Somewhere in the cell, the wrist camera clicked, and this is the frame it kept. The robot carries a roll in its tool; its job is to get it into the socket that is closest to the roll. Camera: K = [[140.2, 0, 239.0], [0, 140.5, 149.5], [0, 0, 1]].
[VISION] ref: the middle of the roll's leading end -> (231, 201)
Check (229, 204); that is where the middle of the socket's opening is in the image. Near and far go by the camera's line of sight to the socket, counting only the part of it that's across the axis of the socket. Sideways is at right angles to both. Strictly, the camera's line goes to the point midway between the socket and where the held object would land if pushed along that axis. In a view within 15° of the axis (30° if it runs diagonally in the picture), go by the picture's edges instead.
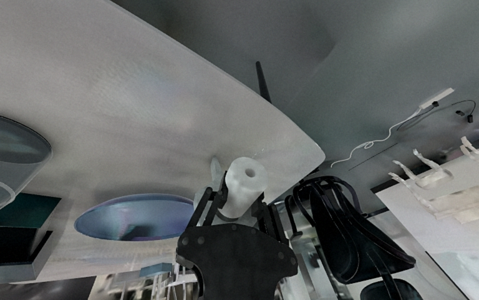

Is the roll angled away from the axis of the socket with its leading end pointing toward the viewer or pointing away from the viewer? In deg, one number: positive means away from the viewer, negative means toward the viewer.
-1
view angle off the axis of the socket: 29 deg
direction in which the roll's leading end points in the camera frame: [-0.34, 0.69, 0.64]
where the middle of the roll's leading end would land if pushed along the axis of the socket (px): (229, 204)
